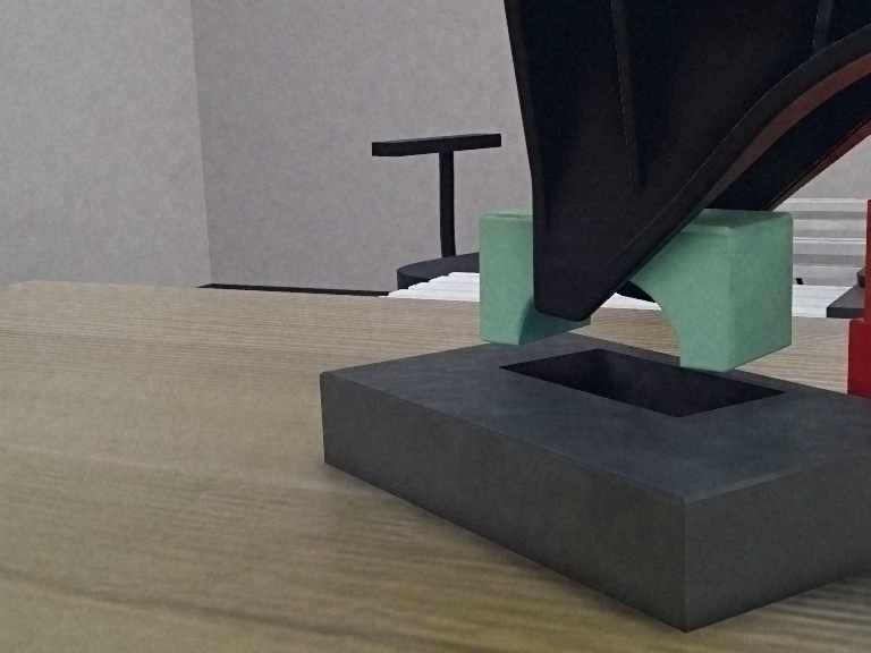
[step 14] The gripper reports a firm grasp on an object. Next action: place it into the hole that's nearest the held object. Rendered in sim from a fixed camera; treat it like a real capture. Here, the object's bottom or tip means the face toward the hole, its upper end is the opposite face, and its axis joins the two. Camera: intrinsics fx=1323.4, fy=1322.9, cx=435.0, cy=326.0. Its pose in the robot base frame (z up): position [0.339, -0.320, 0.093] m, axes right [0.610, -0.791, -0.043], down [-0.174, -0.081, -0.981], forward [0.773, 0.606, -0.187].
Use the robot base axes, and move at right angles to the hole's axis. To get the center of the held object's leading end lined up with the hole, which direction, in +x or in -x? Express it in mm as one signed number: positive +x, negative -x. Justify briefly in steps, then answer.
Move right ≈ 0.4 mm, along [0.49, -0.87, 0.00]
Move away from the camera ≈ 5.0 mm, along [0.87, 0.49, 0.00]
x: 0.4 × 0.49 + 5.0 × 0.87 = 4.5 mm
So: +4.5

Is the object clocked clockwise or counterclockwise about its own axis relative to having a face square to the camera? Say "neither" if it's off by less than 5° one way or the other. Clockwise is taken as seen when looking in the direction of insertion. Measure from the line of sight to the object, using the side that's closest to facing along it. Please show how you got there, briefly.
Across its bottom, its midline runs from (517, 330) to (761, 359)
Square to the camera, that would run from (491, 344) to (775, 344)
So it's rolled about 31° clockwise
So: clockwise

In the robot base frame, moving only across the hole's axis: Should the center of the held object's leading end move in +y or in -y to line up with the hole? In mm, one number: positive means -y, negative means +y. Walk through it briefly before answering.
Move right ≈ 0.4 mm, along [0.49, -0.87, 0.00]
Move away from the camera ≈ 5.0 mm, along [0.87, 0.49, 0.00]
y: 0.4 × -0.87 + 5.0 × 0.49 = 2.1 mm
So: -2.1

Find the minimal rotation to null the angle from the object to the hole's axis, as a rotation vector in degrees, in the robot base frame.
[-1, 0, 0]

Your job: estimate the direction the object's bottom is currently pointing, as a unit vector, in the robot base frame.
[-0.01, 0.01, -1.00]

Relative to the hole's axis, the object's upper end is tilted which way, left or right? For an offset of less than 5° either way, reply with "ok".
ok

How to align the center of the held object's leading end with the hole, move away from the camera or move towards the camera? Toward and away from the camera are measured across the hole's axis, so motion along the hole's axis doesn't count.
away

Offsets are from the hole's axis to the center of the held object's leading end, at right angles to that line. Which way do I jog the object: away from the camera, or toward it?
away

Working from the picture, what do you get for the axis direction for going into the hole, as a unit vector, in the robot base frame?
[0.00, 0.00, -1.00]

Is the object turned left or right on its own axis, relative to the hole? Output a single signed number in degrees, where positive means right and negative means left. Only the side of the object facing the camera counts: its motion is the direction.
+18
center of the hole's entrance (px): (634, 379)
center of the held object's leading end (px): (631, 344)
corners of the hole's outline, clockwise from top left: (496, 367), (599, 348), (789, 392), (678, 417)
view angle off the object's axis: 78°
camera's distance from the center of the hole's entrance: 29.6 cm
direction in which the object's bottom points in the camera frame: [0.03, 0.98, 0.19]

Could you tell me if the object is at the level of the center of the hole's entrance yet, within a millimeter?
no
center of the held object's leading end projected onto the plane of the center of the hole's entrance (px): (632, 384)
